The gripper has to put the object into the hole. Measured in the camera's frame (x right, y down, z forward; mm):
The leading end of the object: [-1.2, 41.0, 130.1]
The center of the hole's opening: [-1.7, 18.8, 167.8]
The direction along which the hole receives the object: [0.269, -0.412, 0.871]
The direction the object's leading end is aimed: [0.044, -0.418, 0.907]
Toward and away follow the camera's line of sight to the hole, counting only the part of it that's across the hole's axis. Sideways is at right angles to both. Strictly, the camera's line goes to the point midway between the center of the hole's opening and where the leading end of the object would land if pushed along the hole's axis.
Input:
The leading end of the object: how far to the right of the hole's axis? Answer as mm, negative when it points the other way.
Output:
12.8
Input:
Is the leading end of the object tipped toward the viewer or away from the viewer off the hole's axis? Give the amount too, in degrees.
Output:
5° away
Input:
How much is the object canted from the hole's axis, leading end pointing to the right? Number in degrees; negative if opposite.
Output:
-12
